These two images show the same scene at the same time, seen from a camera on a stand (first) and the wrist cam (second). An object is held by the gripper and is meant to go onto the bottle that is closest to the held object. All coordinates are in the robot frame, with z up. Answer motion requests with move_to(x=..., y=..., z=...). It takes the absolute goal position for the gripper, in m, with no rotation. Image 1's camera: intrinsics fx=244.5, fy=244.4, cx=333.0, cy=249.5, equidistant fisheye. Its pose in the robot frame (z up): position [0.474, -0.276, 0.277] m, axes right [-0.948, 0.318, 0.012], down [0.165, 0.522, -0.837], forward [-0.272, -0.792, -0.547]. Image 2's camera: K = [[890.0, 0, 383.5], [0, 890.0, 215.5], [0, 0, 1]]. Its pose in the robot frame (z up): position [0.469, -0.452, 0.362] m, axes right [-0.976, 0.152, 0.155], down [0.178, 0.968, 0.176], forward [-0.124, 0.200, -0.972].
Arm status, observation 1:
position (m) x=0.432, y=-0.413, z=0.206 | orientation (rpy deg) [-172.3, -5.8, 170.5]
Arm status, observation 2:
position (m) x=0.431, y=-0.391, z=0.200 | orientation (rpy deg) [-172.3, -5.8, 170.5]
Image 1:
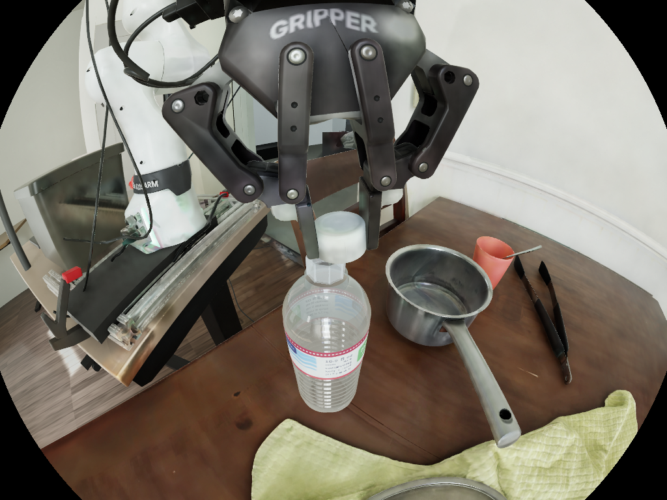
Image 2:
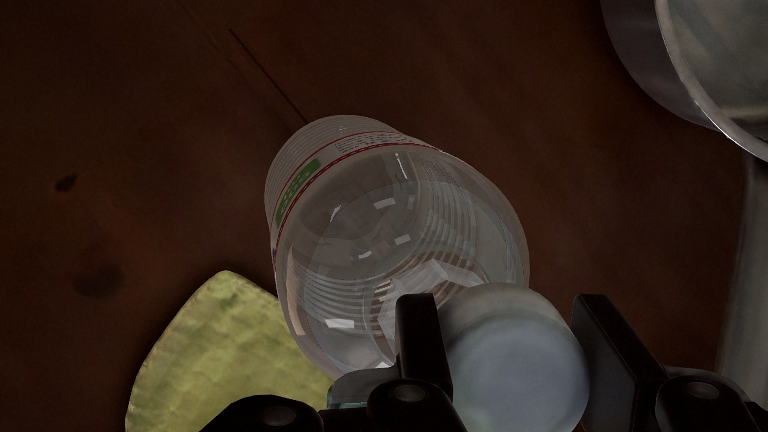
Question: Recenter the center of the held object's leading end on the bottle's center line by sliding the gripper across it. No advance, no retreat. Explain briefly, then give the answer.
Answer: Now at x=0.431, y=-0.391, z=0.200
Move by x=0.007, y=-0.004, z=0.000
x: 0.431 + 0.007 = 0.438
y: -0.391 - 0.004 = -0.395
z: 0.200 + 0.000 = 0.200
Answer: move_to(x=0.438, y=-0.395, z=0.200)
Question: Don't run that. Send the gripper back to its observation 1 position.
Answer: move_to(x=0.432, y=-0.413, z=0.206)
